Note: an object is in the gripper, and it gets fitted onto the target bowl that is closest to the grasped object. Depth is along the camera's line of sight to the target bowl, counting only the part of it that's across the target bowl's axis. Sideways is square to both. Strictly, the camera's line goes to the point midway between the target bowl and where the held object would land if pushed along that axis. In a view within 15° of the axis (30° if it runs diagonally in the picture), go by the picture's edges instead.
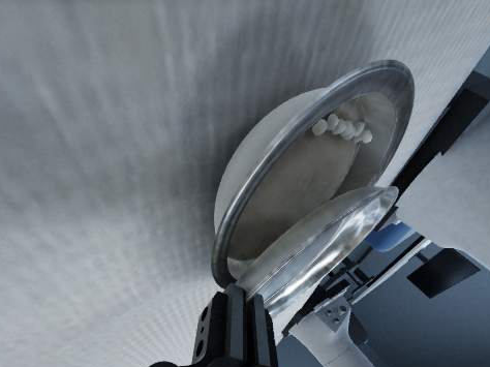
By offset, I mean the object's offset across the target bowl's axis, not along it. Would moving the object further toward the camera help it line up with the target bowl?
Yes

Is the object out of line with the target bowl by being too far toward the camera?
No
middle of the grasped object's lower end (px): (285, 265)

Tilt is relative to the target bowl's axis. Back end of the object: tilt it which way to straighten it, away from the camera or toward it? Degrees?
Toward the camera, 5°

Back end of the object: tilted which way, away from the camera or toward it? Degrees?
Away from the camera, 5°
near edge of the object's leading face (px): (257, 253)
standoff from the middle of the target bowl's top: 8.3 mm
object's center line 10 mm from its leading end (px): (295, 276)
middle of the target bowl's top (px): (309, 215)
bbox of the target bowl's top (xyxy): [212, 62, 416, 292]
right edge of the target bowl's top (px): (414, 109)
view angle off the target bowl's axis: 68°
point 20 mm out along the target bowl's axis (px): (333, 237)
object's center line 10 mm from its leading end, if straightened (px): (295, 276)
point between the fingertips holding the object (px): (235, 311)
